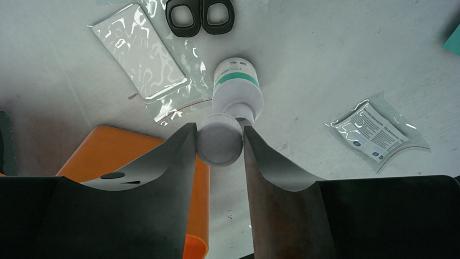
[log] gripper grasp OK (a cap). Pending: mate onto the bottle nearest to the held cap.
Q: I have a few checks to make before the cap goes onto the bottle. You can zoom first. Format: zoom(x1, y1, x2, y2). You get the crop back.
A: zoom(170, 40, 290, 160)
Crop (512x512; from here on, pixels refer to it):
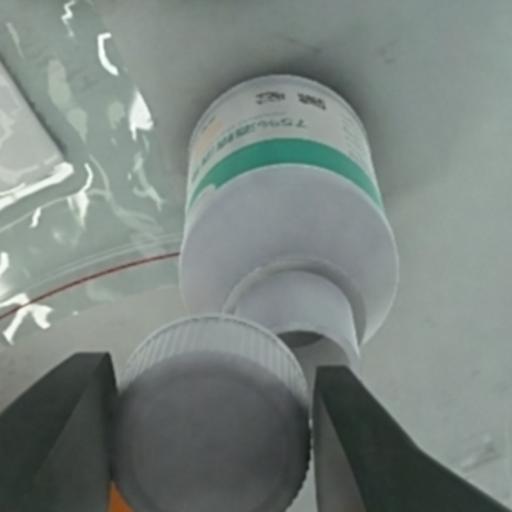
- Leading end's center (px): (213, 404)
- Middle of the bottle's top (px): (297, 377)
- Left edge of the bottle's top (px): (233, 379)
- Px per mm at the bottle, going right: 5.6
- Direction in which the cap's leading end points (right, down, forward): [0.00, -0.29, 0.96]
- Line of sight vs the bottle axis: 34°
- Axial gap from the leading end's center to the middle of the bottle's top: 30.4 mm
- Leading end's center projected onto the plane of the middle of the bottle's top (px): (215, 301)
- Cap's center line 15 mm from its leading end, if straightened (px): (211, 468)
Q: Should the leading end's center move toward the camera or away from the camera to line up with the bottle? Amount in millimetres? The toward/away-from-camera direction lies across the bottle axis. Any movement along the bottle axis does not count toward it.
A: 16.3 mm away
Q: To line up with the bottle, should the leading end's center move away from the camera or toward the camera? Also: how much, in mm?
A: 16.3 mm away
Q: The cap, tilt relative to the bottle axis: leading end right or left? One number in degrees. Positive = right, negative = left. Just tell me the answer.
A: 0
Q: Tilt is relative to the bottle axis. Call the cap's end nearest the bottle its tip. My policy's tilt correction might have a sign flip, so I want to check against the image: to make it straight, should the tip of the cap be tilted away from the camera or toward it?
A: The tip should be tilted toward the camera.
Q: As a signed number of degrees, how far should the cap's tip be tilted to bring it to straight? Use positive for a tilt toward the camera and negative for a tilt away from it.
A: +17°
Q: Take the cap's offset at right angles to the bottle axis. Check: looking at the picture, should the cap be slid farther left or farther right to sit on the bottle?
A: Farther right
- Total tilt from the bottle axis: 17°
